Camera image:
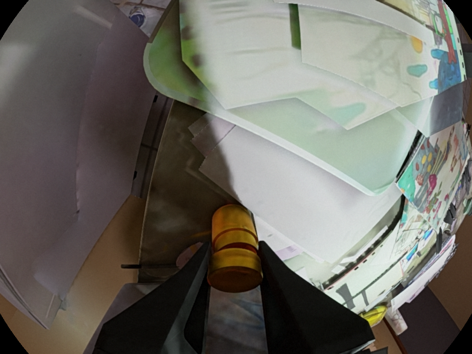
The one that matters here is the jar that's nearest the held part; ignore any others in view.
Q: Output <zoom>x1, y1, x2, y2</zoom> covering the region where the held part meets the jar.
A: <zoom>180, 210, 280, 310</zoom>
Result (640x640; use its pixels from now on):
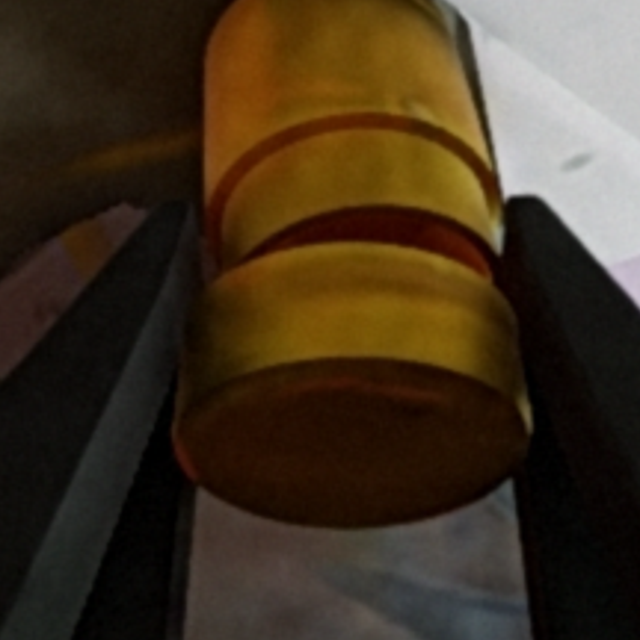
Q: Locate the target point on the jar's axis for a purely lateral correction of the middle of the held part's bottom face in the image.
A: (369, 332)
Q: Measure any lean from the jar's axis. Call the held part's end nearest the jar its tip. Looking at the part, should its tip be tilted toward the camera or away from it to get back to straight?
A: away
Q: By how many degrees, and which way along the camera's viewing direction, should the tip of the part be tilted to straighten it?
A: 4° away from the camera
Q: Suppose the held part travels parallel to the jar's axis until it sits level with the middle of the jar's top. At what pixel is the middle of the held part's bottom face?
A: (347, 320)
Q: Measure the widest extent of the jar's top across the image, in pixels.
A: 284 px
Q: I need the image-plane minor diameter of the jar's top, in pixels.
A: 182 px
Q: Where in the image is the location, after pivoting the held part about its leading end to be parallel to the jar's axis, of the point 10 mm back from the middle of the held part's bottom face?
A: (363, 440)
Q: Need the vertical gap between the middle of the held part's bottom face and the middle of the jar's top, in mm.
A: 3.2 mm
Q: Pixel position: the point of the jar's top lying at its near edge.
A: (352, 204)
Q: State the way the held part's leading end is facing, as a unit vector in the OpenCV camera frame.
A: [-0.01, -0.46, 0.89]
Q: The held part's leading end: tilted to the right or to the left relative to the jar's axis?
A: Right
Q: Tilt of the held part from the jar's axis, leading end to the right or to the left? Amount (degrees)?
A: Right, 5°
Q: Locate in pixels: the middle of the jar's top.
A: (365, 304)
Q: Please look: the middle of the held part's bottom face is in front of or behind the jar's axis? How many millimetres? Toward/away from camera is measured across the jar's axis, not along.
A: Behind, 1.8 mm
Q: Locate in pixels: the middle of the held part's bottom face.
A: (350, 348)
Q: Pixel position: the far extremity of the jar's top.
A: (377, 389)
